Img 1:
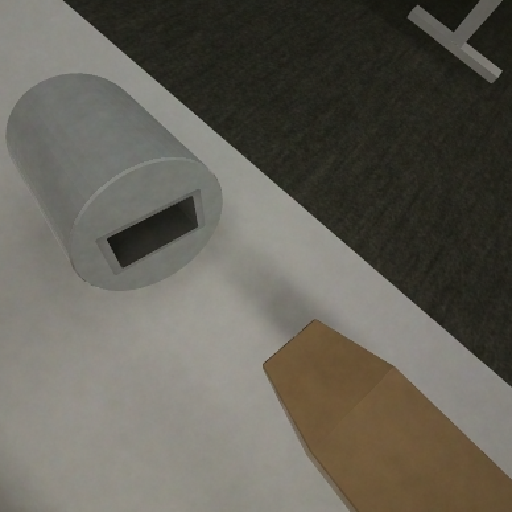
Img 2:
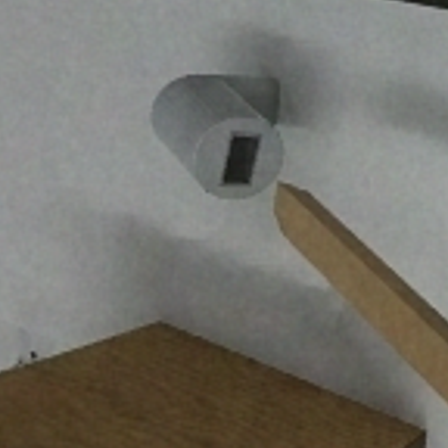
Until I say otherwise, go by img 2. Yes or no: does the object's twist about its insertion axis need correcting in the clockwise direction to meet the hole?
Yes
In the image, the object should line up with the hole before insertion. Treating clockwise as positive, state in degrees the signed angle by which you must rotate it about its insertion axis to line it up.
+5.4°
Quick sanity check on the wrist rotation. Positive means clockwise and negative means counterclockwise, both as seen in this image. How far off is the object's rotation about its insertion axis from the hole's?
-5.4°
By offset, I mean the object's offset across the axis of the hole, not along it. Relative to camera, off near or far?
Near
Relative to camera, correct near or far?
Far
